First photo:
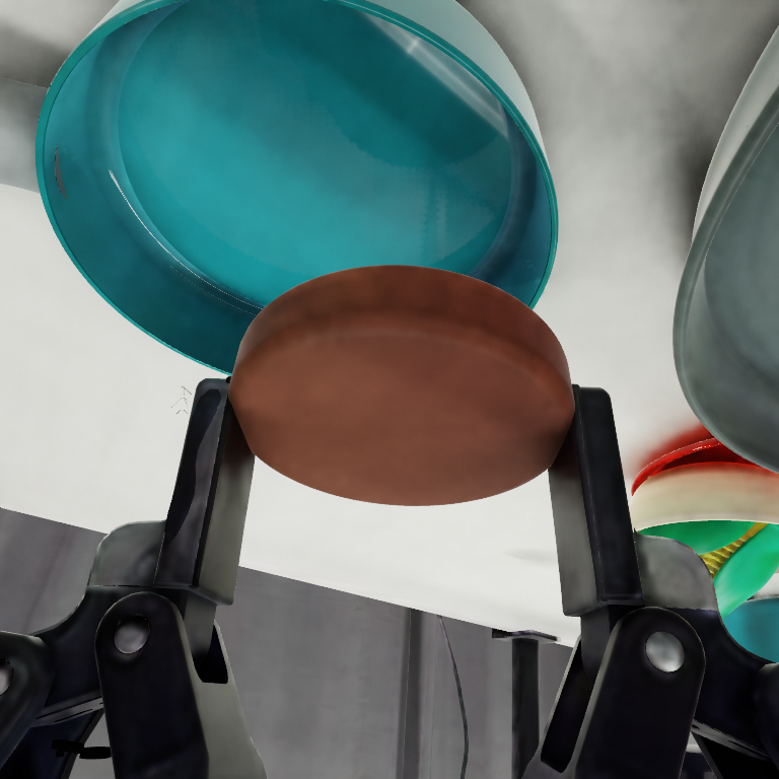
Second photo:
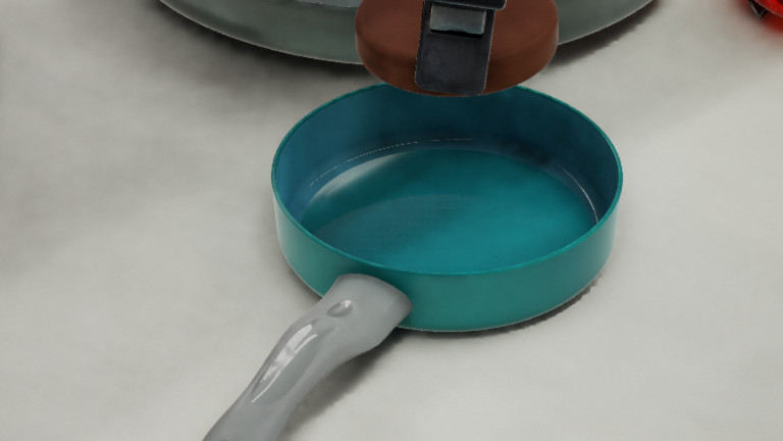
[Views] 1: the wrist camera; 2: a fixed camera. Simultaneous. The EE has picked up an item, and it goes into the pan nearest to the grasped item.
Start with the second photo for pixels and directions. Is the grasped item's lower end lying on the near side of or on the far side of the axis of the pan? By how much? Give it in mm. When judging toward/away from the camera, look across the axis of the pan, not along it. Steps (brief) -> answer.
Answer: The second photo: leading end at (457, 46), pan at (446, 170)
The first photo: leading end at (404, 380), pan at (304, 262)
Let g be the gap along the axis, d the offset away from the second photo's camera, and s the offset to the right in the second photo
s ≈ 2.8 mm
In the second photo it looks 39.9 mm out along the axis: 0.83 g + 0.56 d = 39.9
In the first photo it looks 23.9 mm across the axis (right is positive): 0.94 d + 0.35 s = 23.9
Solving: g = 31.6 mm, d = 24.4 mm
Final answer: 24.4 mm to the far side

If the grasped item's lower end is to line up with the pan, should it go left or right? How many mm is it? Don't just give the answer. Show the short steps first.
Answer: Leading end at (457, 46), pan at (446, 170)
Gap along the axis ≈ 31.6 mm
Pushed straight in, it lands at (455, 128)
Its miss has a component of 8.6 px right
Scale that way ≈ 3.06 px/mm
Offset = 8.6 / 3.06 = 2.8 mm
Final answer: 2.8 mm left

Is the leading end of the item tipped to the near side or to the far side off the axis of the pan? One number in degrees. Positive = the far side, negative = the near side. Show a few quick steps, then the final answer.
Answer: If it were straight, the item would be seen about 59° from end-on
It's seen about 59° from end-on
Its tail end leans 59 - 59 = 0°
Final answer: 0

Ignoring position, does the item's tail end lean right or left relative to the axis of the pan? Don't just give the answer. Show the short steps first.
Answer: Leading end at (457, 46)
10 mm back along its center line: (456, 20)
If it were straight, that would be at (457, 20)
The difference has a component of 1.1 px left
At about 3.12 px/mm, that's 1.1 / 3.12 = 0.4 mm
Its tail end leans asin(0.4 / 10) = 2° that way, so its leading end points right
Final answer: Left
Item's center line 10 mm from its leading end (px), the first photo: (402, 423)
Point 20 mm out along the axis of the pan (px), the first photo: (291, 329)
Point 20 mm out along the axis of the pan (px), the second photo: (447, 118)
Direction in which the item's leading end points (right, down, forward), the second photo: [0.04, 0.82, 0.57]
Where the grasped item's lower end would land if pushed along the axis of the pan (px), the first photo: (410, 267)
